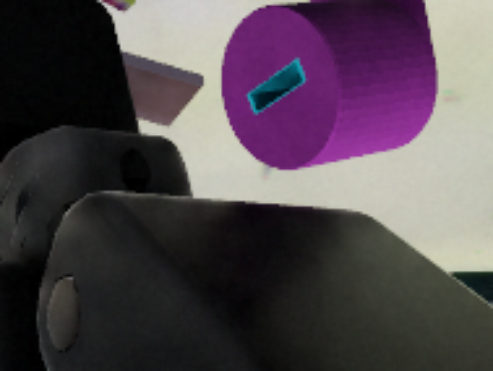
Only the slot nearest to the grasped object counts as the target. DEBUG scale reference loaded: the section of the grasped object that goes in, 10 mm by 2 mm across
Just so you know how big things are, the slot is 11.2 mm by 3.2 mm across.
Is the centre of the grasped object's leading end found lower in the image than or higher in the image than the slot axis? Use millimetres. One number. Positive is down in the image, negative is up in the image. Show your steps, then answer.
Leading end at x=186, y=102, slot at x=275, y=87
Gap along the axis ≈ 19.4 mm
Pushed straight in, it lands at x=285, y=89
Its miss has a component of 2.8 px down in the image
Scale that way ≈ 6.69 px/mm
Offset = 2.8 / 6.69 = 0.4 mm
Final answer: 0.4
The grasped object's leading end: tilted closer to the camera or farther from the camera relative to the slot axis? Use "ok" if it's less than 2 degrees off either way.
Closer
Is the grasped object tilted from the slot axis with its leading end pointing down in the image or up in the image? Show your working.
Leading end at x=186, y=102
10 mm back along its center line: x=120, y=83
If it were straight, that would be at x=128, y=110
The difference has a component of 27.5 px up in the image
At about 7.6 px/mm, that's 27.5 / 7.6 = 3.6 mm
Its rear end leans asin(3.6 / 10) = 21° that way, so its leading end points down in the image
Final answer: Down
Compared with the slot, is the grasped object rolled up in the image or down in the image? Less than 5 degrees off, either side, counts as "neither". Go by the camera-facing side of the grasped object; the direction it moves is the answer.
Up
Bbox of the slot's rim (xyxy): [250, 61, 303, 112]
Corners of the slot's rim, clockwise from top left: x=250, y=93, x=295, y=61, x=303, y=81, x=257, y=112
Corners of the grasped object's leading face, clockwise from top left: x=203, y=75, x=204, y=86, x=169, y=128, x=168, y=117
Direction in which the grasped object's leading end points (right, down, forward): [0.89, 0.28, 0.37]
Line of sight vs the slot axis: 45 degrees
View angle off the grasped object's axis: 66 degrees
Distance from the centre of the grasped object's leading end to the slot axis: 1.9 mm
